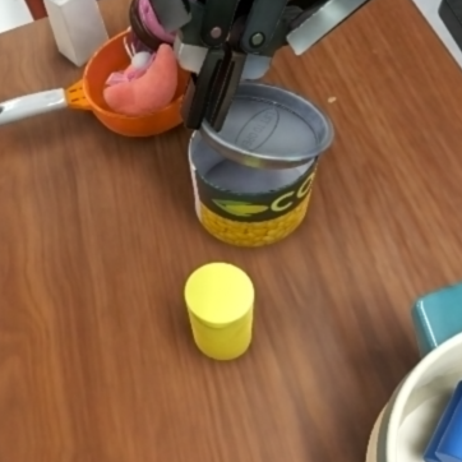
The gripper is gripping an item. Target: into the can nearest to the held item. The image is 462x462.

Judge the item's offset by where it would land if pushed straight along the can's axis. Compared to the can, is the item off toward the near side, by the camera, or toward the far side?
Toward the near side, 2.6 mm.
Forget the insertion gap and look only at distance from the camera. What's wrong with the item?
Too close to the camera.
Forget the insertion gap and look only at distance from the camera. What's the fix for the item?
Move it away from the camera.
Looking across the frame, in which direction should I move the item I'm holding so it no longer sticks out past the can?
To the left.
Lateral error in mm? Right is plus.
2.1 mm
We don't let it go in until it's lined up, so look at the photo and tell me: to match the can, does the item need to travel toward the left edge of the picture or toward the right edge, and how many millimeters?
Toward the left edge, 2.1 mm
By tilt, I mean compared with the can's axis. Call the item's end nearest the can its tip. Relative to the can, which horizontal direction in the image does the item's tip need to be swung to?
Right
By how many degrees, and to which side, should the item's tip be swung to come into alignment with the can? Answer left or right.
16 degrees, right
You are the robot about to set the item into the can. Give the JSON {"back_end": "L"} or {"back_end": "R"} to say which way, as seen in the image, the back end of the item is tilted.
{"back_end": "R"}
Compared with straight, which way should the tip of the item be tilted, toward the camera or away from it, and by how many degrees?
Away from the camera, 17°
